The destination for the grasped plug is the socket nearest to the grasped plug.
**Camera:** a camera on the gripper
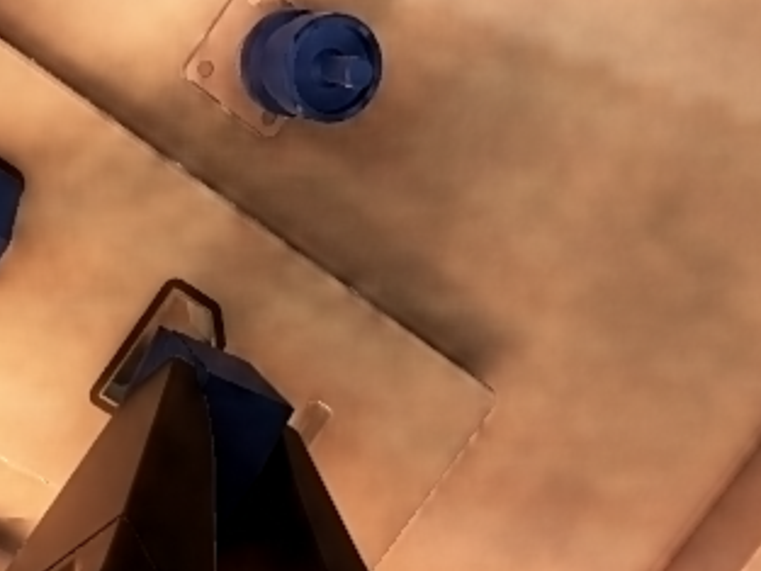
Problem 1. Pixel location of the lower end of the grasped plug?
[156, 385]

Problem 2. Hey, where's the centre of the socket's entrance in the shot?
[165, 359]

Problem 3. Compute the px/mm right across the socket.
6.5

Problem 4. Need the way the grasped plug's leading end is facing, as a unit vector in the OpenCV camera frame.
[-0.25, -0.27, 0.93]

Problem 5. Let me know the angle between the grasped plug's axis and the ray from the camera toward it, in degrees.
27

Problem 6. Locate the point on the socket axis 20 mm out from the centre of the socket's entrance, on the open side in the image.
[207, 412]

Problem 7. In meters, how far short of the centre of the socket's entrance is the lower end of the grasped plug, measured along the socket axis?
0.0037 m

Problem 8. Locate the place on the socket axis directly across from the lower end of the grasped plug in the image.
[172, 368]

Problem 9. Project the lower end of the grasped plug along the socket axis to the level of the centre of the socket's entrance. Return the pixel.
[150, 376]

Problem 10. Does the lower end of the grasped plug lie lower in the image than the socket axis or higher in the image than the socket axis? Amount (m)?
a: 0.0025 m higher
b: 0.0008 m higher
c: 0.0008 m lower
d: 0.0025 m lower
d

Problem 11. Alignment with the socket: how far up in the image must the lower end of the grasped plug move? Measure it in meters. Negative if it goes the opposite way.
0.0025

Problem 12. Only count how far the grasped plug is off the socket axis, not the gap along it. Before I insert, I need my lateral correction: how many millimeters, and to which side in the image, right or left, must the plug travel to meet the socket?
2.3 mm, right

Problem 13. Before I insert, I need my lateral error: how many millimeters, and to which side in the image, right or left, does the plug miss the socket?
2.3 mm, left

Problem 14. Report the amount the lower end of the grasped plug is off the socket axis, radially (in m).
0.0034
